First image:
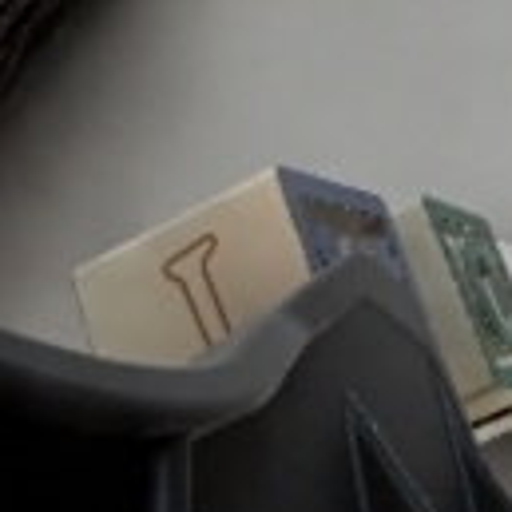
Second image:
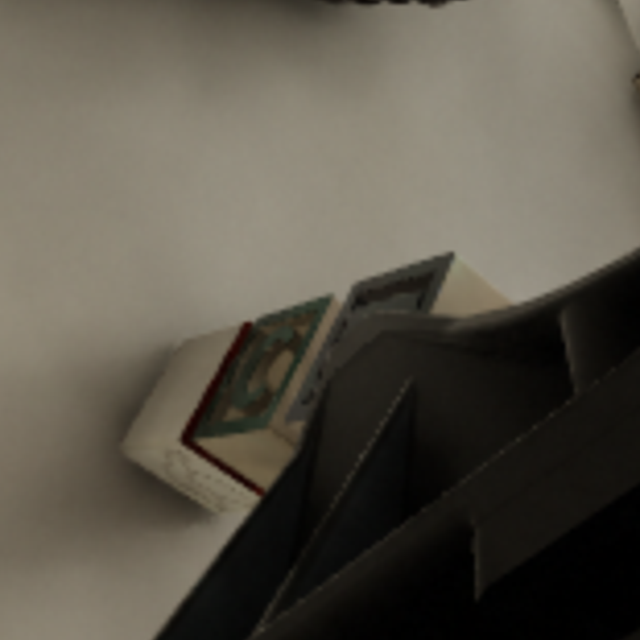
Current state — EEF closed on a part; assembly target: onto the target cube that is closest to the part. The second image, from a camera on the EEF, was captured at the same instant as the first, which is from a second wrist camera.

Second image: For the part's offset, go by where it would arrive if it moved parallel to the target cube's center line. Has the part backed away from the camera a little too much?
No
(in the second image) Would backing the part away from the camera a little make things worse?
No
